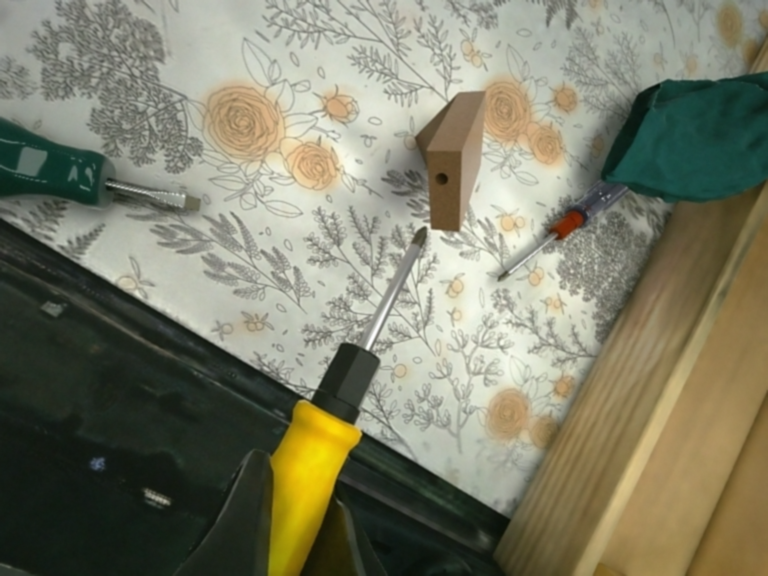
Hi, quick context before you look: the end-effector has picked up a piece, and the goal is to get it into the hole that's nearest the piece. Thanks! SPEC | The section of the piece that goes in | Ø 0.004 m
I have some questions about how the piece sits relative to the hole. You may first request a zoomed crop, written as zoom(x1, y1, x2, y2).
zoom(340, 150, 530, 340)
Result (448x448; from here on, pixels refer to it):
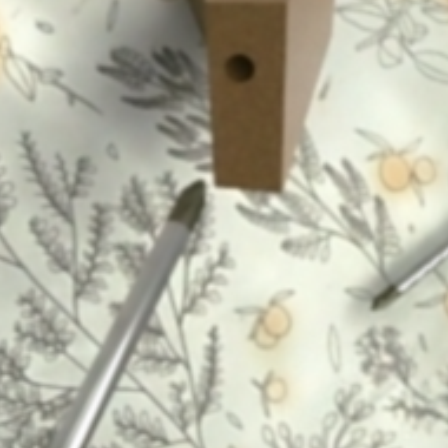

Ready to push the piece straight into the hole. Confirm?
Not yet. Tilt the piece's back end 3° to the right and 16° toward the viewer, pivoting on its leading end. Shift the piece 0.0015 m to the left. Then slide it straight in.

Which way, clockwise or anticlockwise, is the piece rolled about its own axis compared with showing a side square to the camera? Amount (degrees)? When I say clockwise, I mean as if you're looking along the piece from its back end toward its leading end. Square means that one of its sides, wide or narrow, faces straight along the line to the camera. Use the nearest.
anticlockwise, 24°

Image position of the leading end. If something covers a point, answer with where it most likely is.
x=201, y=181

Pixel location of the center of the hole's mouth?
x=239, y=68

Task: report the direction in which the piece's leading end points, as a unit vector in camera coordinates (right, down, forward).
[0.43, -0.83, 0.37]

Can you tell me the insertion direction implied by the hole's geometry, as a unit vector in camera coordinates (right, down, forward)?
[0.34, -0.72, 0.60]

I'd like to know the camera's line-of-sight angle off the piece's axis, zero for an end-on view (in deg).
55°

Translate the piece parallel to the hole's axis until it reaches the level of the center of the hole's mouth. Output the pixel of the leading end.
x=247, y=72

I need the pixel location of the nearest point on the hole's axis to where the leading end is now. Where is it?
x=192, y=176
